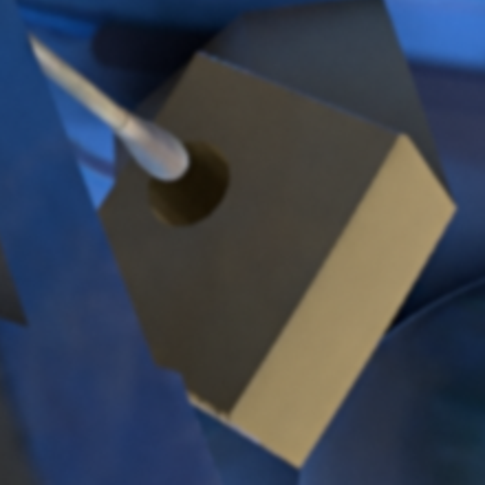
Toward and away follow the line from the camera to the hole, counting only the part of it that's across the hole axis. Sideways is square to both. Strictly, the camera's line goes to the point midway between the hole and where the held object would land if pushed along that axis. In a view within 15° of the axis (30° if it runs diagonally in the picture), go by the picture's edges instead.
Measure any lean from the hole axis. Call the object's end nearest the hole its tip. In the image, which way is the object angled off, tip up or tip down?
Tip up
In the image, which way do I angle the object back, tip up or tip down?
Tip down
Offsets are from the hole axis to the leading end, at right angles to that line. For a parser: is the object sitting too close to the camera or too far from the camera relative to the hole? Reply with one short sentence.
It is too close to the camera.
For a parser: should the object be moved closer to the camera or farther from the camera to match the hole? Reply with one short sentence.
It should be moved farther from the camera.
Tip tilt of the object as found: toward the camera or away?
As found, the tip is tilted 8° away from the camera.
